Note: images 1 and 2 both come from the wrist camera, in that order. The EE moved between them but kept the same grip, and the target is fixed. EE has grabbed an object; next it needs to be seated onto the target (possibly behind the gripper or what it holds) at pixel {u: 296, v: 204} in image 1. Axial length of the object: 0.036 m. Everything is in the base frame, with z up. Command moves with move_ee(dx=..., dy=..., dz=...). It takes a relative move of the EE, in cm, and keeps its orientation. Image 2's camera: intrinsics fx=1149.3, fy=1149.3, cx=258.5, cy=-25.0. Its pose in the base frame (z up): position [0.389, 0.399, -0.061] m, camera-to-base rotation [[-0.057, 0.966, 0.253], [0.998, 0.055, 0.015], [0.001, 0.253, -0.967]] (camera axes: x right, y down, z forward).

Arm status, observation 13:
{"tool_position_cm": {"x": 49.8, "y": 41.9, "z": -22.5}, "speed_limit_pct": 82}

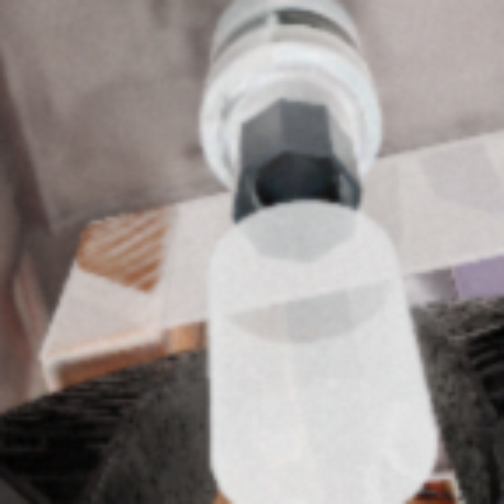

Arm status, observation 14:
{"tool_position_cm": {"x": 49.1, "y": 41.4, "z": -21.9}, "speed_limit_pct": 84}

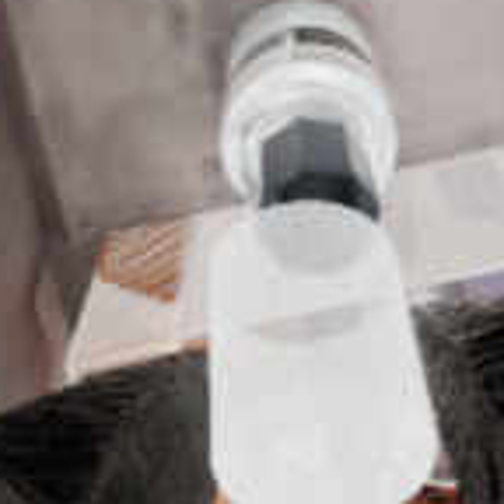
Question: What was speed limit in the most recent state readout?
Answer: 84%

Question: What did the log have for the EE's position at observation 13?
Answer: {"x": 49.8, "y": 41.9, "z": -22.5}
